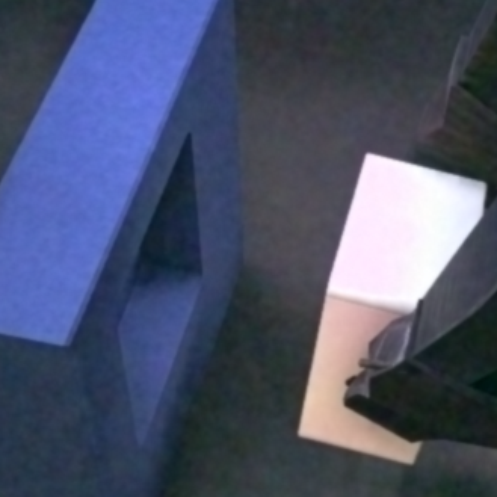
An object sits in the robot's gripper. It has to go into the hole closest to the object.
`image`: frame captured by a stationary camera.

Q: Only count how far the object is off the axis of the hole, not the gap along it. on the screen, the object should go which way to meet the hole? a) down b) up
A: a
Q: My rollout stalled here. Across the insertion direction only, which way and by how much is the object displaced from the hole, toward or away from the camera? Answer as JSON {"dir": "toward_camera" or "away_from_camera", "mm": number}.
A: {"dir": "toward_camera", "mm": 6.8}
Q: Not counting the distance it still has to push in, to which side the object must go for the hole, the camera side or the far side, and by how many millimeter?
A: To the far side, 6.8 mm.
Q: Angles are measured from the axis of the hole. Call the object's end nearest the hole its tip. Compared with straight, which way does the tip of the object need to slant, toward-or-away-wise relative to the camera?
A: Away from the camera
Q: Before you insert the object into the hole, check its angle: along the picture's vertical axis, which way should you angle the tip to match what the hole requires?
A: Down
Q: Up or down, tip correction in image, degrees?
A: Down 3°
